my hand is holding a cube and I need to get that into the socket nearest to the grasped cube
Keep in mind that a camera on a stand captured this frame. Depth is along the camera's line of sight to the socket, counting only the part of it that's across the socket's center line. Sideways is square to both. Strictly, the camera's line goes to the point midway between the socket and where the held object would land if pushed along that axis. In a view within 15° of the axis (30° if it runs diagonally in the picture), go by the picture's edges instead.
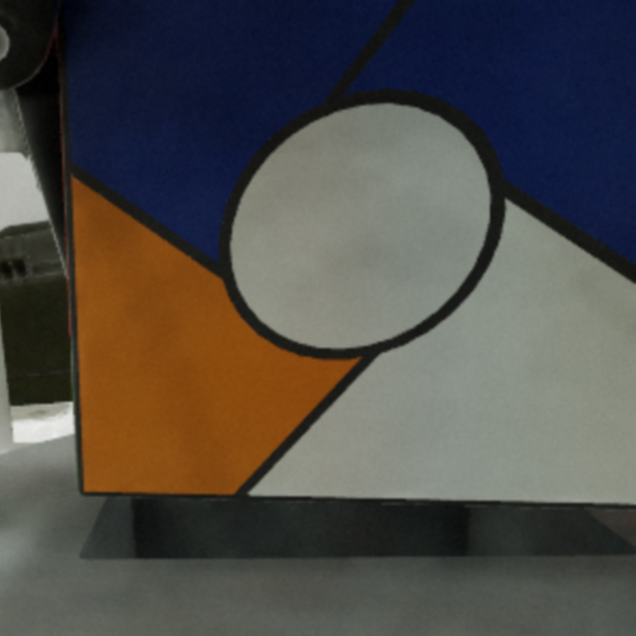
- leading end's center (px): (310, 437)
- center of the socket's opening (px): (302, 486)
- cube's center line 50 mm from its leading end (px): (339, 40)
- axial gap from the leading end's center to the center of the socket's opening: 8 mm
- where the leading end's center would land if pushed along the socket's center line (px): (310, 492)
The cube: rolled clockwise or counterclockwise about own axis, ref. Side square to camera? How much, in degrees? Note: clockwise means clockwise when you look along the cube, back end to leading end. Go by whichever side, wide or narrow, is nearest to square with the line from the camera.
counterclockwise, 4.8°
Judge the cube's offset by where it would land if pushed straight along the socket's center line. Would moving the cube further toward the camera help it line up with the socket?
No
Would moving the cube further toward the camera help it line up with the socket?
No
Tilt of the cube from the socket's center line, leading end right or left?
left
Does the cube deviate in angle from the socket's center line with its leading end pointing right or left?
left
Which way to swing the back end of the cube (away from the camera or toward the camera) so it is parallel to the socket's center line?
away
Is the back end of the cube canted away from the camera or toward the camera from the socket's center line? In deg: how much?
toward, 1.9°
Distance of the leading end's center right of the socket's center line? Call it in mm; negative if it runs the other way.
+1
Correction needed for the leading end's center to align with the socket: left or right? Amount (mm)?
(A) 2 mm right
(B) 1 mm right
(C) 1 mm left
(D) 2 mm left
C
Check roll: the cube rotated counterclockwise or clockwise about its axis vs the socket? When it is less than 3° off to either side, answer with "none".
none
